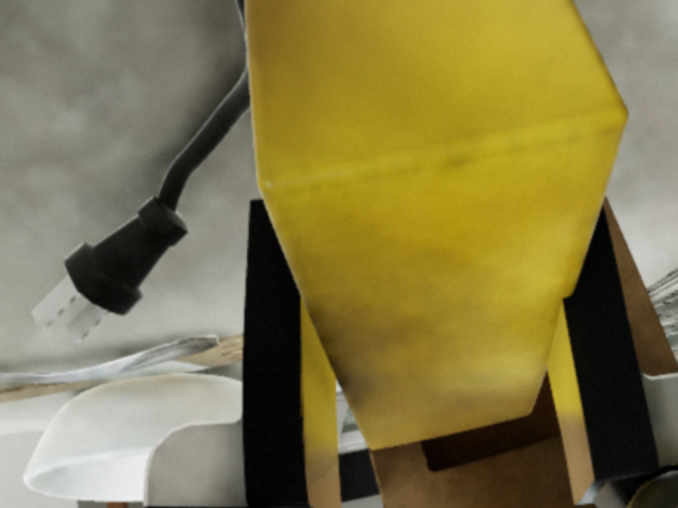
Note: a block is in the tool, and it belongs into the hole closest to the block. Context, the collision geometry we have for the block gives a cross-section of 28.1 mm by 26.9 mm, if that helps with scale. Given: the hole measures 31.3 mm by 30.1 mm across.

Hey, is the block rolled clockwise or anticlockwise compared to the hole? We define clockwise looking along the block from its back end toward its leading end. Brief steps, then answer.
Across its leading end, its midline runs from x=353, y=379 to x=512, y=345
Matched to the hole, that would run from x=354, y=382 to x=511, y=342
So it's rolled about 2° clockwise
Answer: Clockwise

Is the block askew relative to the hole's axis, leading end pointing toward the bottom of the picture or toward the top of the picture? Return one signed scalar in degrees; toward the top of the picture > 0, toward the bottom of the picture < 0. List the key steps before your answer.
Leading end at x=433, y=363
50 mm back along its center line: x=425, y=221
If it were straight, that would be at x=419, y=253
The difference has a component of 32.1 px toward the top of the picture
At about 7.93 px/mm, that's 32.1 / 7.93 = 4.0 mm
Its back end leans asin(4.0 / 50) = 5° that way, so its leading end points toward the bottom of the picture
Answer: -5

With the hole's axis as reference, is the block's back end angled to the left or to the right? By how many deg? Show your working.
Leading end at x=433, y=363
50 mm back along its center line: x=425, y=221
If it were straight, that would be at x=419, y=253
The difference has a component of 4.7 px to the right
At about 8.78 px/mm, that's 4.7 / 8.78 = 0.5 mm
Its back end leans asin(0.5 / 50) = 1° that way, so its leading end points to the left
Answer: Right, 1°

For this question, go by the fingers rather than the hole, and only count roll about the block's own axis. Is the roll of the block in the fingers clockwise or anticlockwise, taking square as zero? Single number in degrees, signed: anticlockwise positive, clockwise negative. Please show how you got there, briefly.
Across its leading end, its midline runs from x=353, y=379 to x=512, y=345
Square in the fingers, that would run from x=352, y=368 to x=514, y=355
So it's rolled about 8° anticlockwise
Answer: +8

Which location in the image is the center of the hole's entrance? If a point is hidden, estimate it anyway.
x=490, y=373

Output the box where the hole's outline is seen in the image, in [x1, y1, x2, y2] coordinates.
[386, 278, 597, 473]

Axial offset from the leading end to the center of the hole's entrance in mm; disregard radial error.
Unclear when looking along the axis: roughly 0 to 15 mm. A look from the side would help.

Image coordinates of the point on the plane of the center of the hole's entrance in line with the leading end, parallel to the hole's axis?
x=435, y=373

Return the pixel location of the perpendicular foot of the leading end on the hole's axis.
x=491, y=363

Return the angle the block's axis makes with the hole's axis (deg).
5°
